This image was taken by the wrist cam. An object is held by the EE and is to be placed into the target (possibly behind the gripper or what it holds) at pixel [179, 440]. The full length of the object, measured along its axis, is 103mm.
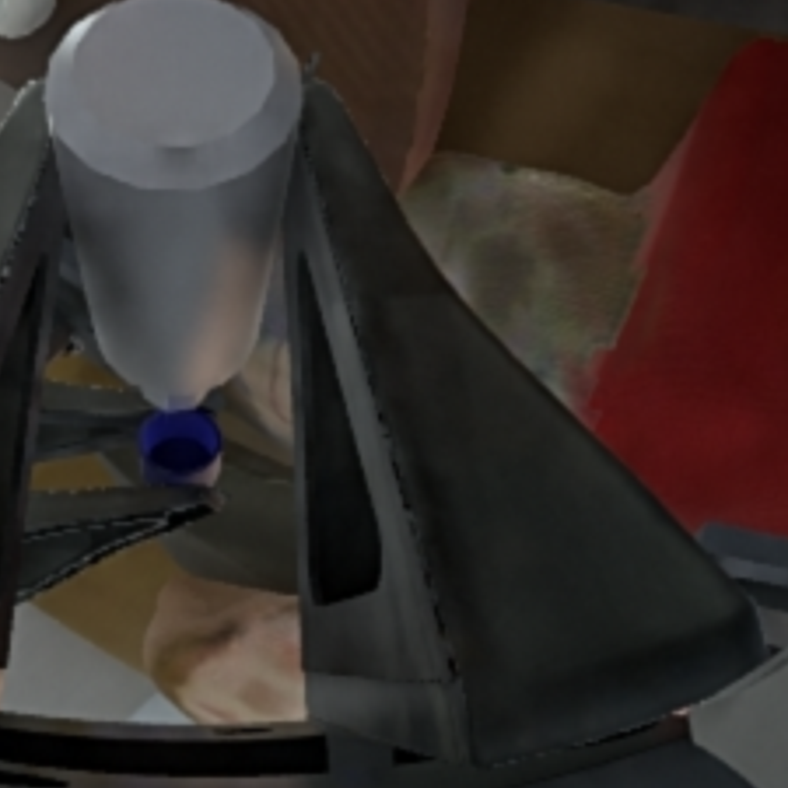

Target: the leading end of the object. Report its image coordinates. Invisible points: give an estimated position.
(175, 380)
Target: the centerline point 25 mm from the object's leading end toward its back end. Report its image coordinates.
(174, 338)
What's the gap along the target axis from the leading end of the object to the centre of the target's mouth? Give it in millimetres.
Unclear from this far: roughly 12 to 33 mm. A closer look would help.
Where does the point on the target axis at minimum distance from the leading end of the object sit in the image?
(180, 400)
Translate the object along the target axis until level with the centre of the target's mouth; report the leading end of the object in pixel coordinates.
(175, 423)
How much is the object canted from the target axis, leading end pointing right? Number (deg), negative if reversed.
0
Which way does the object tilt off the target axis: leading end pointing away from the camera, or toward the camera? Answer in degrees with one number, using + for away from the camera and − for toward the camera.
5
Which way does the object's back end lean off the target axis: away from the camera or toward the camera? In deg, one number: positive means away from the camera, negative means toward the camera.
-5
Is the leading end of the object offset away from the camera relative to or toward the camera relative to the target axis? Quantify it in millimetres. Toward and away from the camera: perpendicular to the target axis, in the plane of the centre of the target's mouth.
4.4 mm away
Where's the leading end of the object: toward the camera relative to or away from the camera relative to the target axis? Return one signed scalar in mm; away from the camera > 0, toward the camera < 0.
4.4
